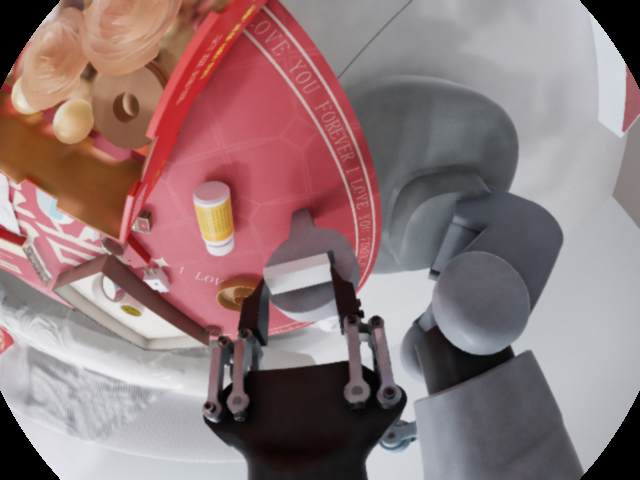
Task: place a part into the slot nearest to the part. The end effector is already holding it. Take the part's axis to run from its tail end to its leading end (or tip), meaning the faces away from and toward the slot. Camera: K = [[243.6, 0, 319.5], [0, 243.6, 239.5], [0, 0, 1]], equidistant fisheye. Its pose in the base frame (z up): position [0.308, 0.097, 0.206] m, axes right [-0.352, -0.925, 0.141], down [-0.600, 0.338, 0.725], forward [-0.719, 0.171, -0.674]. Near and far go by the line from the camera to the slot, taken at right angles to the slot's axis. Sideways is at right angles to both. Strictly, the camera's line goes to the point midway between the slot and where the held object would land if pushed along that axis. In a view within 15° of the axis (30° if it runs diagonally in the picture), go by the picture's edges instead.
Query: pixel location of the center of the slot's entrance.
(305, 266)
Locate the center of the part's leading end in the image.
(301, 282)
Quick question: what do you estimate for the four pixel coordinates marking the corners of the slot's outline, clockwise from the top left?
(277, 268), (332, 249), (335, 263), (278, 281)
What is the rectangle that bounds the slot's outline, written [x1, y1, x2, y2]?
[277, 249, 335, 281]
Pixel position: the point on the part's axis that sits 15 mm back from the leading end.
(297, 271)
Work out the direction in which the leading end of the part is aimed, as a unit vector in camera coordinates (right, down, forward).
[0.12, 0.69, 0.71]
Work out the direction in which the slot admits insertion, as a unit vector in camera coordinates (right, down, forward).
[0.35, 0.60, 0.72]
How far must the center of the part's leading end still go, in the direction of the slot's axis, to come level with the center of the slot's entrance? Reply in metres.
0.0065 m
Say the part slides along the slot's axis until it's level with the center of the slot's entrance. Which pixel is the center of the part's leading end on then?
(304, 286)
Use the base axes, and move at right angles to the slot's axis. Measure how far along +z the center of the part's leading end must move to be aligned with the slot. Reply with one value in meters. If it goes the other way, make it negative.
-0.0200
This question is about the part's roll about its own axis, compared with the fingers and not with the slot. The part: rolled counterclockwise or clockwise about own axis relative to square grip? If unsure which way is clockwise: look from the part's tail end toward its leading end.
Counterclockwise
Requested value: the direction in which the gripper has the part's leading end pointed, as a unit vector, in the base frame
[-0.97, 0.24, 0.04]
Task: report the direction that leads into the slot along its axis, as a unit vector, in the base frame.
[-1.00, 0.00, 0.00]
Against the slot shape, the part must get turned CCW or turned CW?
CW
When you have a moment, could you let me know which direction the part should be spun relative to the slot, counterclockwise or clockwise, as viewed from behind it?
Clockwise
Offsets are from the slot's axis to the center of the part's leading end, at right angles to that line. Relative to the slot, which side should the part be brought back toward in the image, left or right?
Right
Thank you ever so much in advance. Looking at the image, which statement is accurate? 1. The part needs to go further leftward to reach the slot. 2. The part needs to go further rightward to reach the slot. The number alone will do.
2
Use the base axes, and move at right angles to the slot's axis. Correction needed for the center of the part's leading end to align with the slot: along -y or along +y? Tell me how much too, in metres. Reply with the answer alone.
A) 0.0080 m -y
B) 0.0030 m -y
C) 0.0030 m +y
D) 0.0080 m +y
B
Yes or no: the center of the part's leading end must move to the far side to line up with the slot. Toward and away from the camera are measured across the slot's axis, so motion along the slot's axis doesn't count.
Yes
